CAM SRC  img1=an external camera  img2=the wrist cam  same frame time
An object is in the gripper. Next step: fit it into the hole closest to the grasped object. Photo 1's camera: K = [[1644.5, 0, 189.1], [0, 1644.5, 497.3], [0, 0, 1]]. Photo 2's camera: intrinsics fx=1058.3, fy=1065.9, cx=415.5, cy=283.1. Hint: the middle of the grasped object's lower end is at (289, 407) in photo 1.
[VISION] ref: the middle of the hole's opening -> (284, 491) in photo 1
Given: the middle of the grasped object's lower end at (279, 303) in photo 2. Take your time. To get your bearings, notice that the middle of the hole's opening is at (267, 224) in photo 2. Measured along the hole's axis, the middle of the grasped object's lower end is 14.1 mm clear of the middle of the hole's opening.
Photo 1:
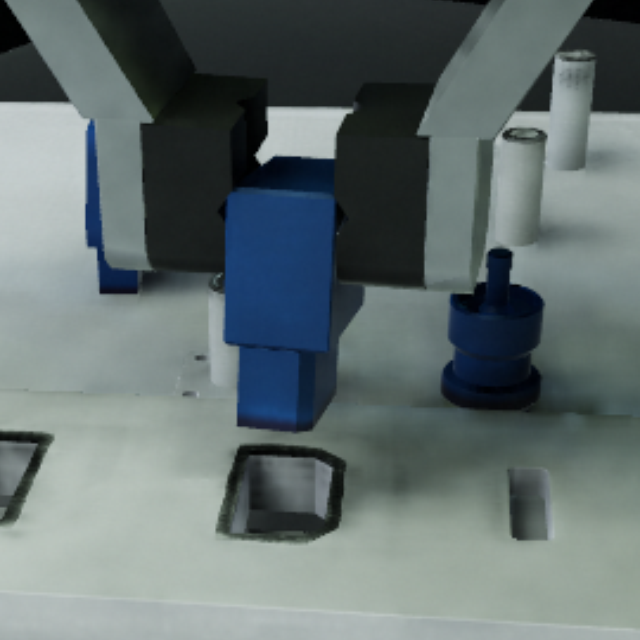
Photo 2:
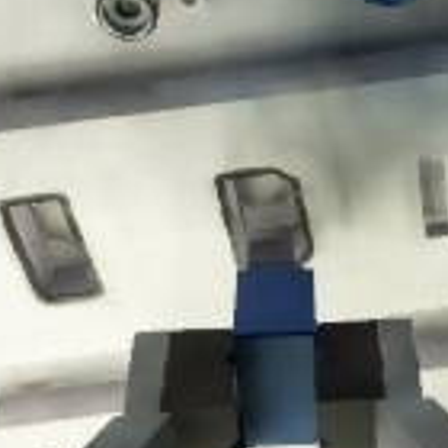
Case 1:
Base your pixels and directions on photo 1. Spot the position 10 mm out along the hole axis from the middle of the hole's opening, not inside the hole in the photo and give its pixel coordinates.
(284, 417)

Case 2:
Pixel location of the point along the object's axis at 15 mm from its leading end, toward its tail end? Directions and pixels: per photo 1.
(294, 277)

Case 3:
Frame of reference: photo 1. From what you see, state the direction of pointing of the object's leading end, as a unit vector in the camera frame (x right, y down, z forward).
[-0.02, 0.93, 0.37]

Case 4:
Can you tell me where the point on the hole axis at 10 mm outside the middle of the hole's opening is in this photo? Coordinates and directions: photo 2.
(266, 262)

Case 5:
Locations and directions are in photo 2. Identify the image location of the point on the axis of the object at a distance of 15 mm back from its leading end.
(279, 358)

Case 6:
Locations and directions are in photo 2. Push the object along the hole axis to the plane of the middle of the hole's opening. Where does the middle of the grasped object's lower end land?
(278, 248)

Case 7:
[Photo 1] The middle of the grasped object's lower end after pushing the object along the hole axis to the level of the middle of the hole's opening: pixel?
(288, 515)

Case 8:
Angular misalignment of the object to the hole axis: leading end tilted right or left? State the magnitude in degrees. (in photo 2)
0°

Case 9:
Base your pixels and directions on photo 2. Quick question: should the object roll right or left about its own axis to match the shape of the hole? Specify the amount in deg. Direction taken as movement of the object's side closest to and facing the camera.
7° left

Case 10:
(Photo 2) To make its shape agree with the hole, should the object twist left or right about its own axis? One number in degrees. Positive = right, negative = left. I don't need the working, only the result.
-7

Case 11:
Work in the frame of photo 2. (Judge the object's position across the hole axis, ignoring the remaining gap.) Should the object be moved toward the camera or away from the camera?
toward the camera

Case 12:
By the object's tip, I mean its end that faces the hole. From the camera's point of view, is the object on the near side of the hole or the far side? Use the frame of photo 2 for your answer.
The far side.

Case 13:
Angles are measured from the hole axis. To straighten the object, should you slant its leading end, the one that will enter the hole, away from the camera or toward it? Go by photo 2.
toward

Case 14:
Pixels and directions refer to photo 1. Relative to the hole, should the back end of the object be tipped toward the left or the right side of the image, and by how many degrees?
Toward the left side, 2 degrees

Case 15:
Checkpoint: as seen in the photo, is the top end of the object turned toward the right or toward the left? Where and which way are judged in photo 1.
right
